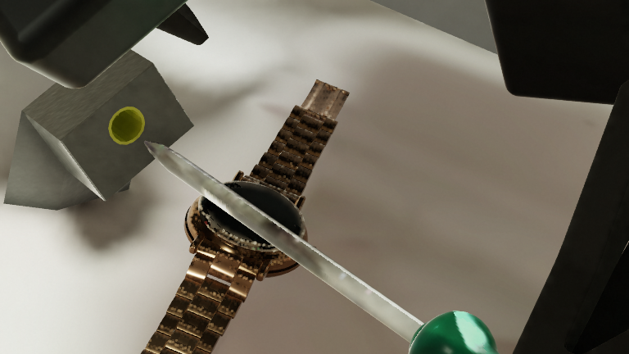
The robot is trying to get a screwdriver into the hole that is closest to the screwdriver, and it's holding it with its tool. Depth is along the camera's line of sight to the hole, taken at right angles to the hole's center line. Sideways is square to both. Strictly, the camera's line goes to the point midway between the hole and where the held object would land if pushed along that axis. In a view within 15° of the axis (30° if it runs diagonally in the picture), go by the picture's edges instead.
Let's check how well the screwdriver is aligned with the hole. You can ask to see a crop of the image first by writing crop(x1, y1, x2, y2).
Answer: crop(60, 60, 190, 190)
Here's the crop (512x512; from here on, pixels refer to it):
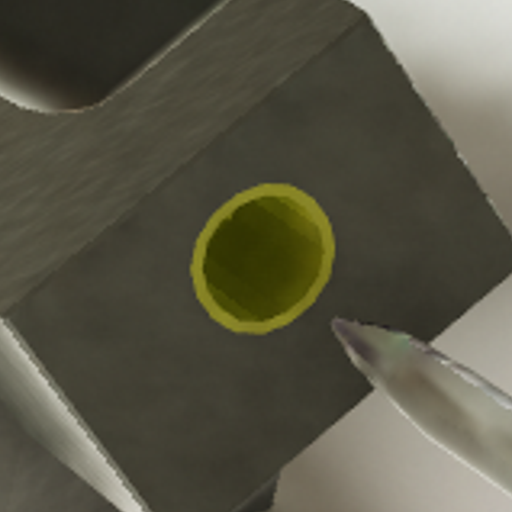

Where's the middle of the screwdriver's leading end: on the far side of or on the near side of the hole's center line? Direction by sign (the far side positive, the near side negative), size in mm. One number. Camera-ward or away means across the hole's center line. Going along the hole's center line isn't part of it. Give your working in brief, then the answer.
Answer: Leading end at [334, 323], hole at [263, 258]
Gap along the axis ≈ 15.8 mm
Pushed straight in, it lands at [236, 253]
Its miss has a component of 25.5 px to the near side
Scale that way ≈ 11.71 px/mm
Offset = 25.5 / 11.71 = 2.2 mm
=> -2.2

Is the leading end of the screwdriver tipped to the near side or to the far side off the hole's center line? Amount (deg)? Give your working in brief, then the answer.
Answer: If it were straight, the screwdriver would be seen about 33° from end-on
It's seen about 39° from end-on
Its back end leans 39 - 33 = 6° to the far side, so its leading end points to the near side
=> 6° to the near side

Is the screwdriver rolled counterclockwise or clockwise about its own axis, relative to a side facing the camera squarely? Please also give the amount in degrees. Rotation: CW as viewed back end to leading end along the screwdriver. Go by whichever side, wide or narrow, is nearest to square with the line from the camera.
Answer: 11° clockwise

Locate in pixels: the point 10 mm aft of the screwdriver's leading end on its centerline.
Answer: [410, 375]

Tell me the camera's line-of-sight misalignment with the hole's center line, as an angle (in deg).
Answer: 32

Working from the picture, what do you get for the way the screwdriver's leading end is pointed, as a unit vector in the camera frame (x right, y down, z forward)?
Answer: [-0.60, -0.38, 0.70]

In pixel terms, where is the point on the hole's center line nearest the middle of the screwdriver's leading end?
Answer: [362, 328]
